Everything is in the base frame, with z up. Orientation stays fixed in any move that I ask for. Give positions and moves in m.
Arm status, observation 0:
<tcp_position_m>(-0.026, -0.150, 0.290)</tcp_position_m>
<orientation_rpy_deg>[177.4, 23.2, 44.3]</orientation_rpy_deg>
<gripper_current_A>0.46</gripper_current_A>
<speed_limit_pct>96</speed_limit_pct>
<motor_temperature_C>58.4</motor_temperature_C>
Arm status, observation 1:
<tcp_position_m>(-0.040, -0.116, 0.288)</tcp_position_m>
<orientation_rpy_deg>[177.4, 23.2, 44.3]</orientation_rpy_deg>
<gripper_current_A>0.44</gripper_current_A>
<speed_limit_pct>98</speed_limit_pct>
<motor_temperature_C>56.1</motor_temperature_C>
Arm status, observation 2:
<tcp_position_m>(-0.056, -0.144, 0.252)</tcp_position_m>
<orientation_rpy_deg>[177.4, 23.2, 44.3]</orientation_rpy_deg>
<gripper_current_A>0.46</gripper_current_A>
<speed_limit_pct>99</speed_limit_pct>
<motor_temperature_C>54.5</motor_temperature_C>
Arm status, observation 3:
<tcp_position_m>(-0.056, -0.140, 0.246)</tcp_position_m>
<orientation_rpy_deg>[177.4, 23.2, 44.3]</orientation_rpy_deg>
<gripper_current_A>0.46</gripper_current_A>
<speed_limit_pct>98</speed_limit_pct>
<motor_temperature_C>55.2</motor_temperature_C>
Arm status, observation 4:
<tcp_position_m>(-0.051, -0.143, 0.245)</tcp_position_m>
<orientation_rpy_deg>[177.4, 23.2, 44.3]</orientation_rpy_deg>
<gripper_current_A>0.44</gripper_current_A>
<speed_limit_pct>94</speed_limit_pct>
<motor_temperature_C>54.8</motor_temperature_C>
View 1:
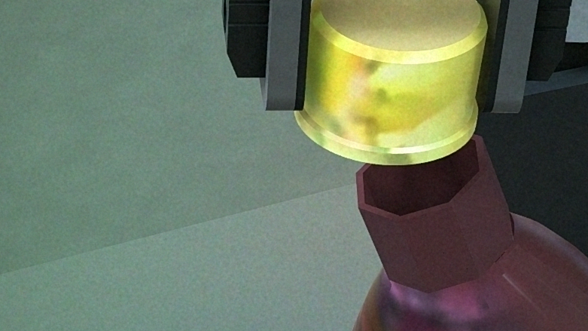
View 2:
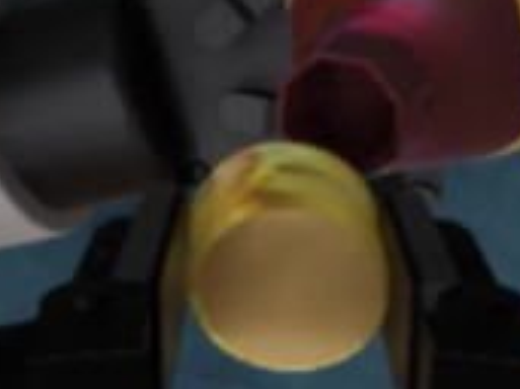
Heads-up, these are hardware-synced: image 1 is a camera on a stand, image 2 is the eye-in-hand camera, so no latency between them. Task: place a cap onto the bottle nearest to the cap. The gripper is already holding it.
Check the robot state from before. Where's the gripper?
(-0.051, -0.143, 0.245)
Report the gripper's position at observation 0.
(-0.026, -0.150, 0.290)
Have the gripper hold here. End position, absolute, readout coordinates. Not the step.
(-0.051, -0.143, 0.245)
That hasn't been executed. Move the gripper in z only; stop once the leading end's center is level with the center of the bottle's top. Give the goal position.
(-0.051, -0.143, 0.220)
